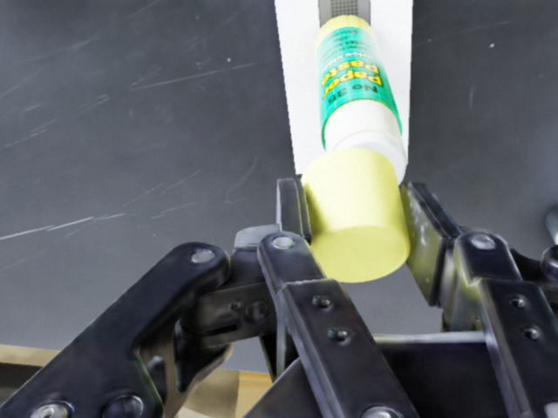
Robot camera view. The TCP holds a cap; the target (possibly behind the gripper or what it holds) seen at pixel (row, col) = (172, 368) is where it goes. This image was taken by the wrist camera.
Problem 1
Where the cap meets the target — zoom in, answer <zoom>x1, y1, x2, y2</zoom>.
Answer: <zoom>220, 90, 430, 300</zoom>
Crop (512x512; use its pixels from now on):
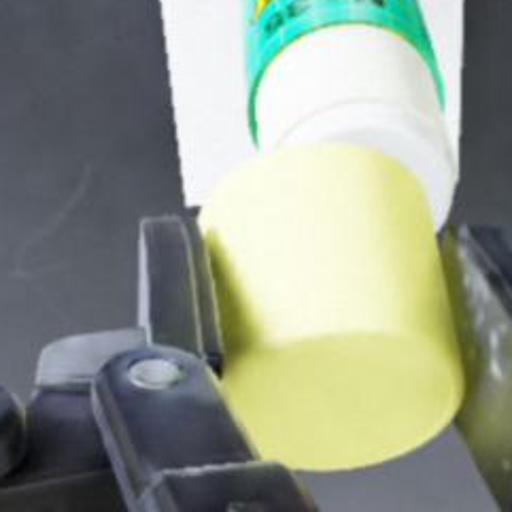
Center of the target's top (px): (362, 201)
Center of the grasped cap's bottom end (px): (312, 224)
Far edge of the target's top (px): (372, 272)
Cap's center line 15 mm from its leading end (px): (324, 313)
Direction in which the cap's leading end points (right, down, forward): [-0.02, -0.77, 0.64]
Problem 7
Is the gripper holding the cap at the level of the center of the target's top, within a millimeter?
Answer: No
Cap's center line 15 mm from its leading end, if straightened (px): (321, 295)
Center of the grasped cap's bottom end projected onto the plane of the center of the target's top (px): (308, 189)
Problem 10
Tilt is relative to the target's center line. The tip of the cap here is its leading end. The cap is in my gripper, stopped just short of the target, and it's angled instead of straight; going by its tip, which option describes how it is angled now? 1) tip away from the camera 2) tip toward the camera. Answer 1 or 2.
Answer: 2
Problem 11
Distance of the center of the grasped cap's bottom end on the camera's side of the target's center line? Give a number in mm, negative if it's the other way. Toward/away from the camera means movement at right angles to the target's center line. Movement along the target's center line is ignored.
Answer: 3.4
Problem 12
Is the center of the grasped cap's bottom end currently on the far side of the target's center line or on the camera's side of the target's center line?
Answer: Camera's side
